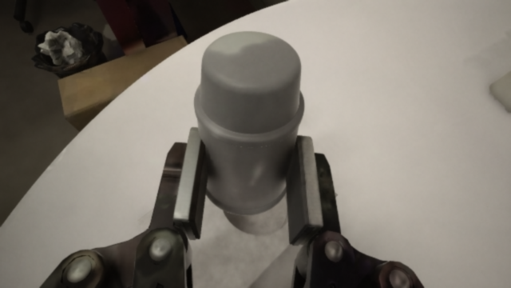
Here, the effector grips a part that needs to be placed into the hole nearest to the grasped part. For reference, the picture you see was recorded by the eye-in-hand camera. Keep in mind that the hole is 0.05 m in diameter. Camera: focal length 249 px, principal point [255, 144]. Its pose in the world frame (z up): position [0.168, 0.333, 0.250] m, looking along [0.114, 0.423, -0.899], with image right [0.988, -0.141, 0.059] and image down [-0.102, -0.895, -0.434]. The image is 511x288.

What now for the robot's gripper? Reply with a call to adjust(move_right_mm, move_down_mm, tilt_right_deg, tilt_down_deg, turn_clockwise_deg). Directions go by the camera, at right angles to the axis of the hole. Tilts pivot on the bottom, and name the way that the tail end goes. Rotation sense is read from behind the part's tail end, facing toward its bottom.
adjust(9.4, 0.6, -1, 10, 0)

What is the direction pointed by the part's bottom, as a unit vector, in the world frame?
[-0.04, -0.17, -0.98]

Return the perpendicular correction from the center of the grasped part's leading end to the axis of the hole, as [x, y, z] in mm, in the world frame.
[9.2, -2.0, 0.0]

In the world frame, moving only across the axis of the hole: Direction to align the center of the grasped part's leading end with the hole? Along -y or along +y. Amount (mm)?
2.0 mm -y

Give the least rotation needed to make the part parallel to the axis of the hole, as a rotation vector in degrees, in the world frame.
[10, -2, 0]
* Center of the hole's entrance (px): [258, 194]
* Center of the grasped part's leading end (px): [245, 173]
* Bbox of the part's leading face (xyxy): [200, 138, 289, 216]
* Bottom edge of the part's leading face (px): [244, 216]
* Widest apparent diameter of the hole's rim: 78 px
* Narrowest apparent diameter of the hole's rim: 76 px
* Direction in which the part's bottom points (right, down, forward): [-0.07, 0.59, 0.81]

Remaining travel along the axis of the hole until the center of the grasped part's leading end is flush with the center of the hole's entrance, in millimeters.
Unclear when looking along the axis: roughly 31 to 48 mm. A look from the side would help.
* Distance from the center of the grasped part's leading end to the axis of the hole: 9.4 mm
